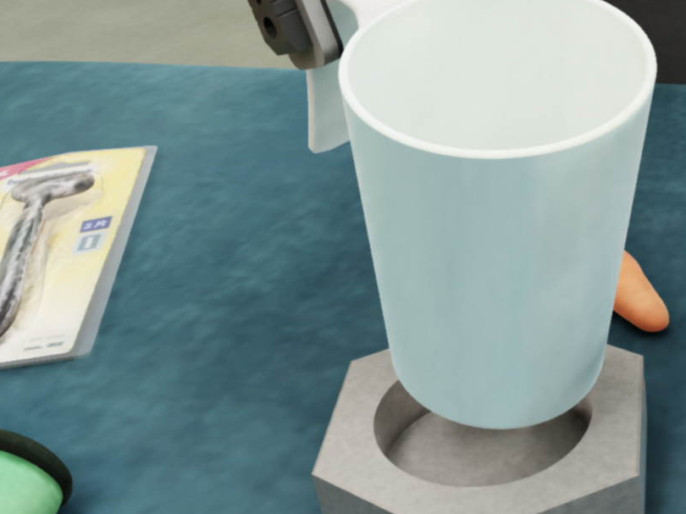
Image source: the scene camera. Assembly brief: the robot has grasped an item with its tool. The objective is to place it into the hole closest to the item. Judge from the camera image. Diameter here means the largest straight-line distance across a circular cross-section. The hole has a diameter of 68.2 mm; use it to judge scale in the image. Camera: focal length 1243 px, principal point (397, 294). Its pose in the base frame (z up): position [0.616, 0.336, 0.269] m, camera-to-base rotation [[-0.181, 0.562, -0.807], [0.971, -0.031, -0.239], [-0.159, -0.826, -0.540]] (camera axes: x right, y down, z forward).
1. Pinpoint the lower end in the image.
(497, 352)
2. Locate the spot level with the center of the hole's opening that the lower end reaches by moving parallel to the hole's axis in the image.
(503, 398)
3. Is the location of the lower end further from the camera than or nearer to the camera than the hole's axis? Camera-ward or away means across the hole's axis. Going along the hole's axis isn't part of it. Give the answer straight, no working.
further
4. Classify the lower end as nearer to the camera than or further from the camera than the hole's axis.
further
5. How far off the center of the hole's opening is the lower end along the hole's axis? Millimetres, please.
18.1 mm
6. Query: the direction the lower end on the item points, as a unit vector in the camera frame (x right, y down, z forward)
[0.06, 0.72, 0.69]
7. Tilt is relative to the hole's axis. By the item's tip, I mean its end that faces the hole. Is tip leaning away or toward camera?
away
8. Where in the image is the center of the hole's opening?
(481, 411)
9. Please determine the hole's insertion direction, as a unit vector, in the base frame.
[0.00, 0.00, -1.00]
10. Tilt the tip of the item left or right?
Right
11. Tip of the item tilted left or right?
Left
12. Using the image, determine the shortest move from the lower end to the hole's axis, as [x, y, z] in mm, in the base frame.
[6.5, -6.1, 0.0]
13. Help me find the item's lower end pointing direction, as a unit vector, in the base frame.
[-0.16, -0.13, -0.98]
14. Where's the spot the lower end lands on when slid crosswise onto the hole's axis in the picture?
(474, 365)
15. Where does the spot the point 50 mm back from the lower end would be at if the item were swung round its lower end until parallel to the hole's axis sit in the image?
(476, 210)
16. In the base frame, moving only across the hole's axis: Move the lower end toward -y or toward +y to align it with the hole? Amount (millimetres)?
-y, 6.1 mm
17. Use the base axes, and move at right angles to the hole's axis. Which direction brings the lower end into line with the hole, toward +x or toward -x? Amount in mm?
+x, 6.5 mm
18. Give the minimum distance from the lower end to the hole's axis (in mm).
8.9 mm
